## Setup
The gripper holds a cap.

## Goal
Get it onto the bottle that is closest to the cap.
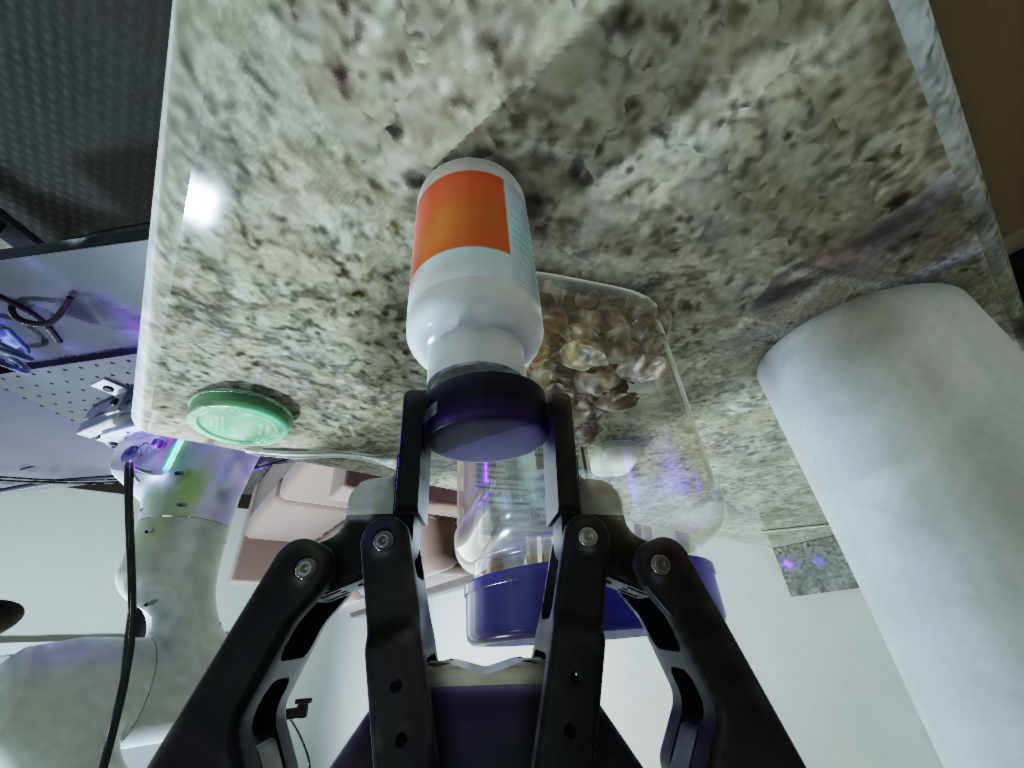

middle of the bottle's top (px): (477, 391)
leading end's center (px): (485, 401)
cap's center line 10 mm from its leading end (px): (487, 428)
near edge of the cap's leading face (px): (485, 369)
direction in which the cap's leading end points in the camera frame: [-0.07, -0.87, 0.50]
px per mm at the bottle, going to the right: 2.9
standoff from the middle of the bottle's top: 4.2 mm
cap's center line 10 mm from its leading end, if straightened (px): (486, 427)
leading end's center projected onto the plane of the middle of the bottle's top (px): (485, 390)
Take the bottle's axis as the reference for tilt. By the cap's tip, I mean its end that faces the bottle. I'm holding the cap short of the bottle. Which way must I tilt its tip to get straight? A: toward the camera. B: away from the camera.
B
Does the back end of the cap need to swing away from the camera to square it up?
No
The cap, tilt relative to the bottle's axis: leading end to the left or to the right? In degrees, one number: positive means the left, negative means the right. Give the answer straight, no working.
+0.5
